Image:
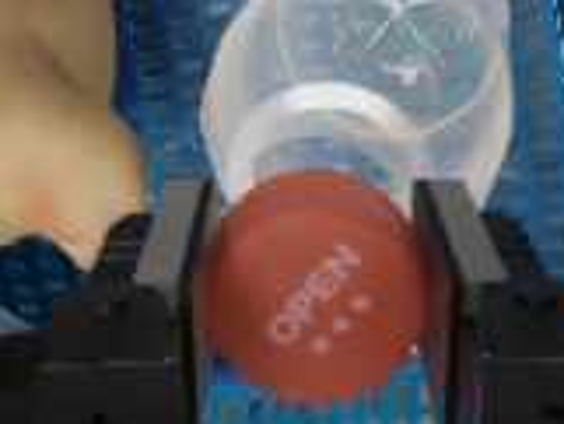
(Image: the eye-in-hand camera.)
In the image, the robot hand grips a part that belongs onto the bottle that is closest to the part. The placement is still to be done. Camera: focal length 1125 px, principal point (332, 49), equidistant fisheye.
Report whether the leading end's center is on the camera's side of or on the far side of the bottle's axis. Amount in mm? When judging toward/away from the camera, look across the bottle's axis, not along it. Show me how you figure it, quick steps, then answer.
Leading end at (315, 266), bottle at (329, 184)
Gap along the axis ≈ 18.2 mm
Pushed straight on, it lands at (332, 218)
Its miss has a component of 30.5 px away from the camera
Scale that way ≈ 6.04 px/mm
Offset = 30.5 / 6.04 = 5.0 mm
Final answer: far side, 5.0 mm
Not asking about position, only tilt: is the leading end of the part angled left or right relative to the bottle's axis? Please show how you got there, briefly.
Leading end at (315, 266)
10 mm back along its center line: (316, 295)
If it were straight, that would be at (304, 297)
The difference has a component of 11.1 px right
At about 7.66 px/mm, that's 11.1 / 7.66 = 1.4 mm
Its tail end leans asin(1.4 / 10) = 8° that way, so its leading end points left
Final answer: left
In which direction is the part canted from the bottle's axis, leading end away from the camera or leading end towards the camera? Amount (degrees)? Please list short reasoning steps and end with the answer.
Leading end at (315, 266)
10 mm back along its center line: (316, 295)
If it were straight, that would be at (304, 297)
The difference has a component of 5.3 px towards the camera
At about 6.77 px/mm, that's 5.3 / 6.77 = 0.8 mm
Its tail end leans asin(0.8 / 10) = 5° that way, so its leading end points away from the camera
Final answer: away, 5°
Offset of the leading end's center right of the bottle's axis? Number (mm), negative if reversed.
2.2
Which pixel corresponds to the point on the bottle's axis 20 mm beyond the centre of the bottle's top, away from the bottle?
(310, 234)
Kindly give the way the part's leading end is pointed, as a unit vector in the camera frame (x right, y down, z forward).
[-0.03, -0.20, 0.98]
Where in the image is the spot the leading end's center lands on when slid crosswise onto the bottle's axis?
(312, 229)
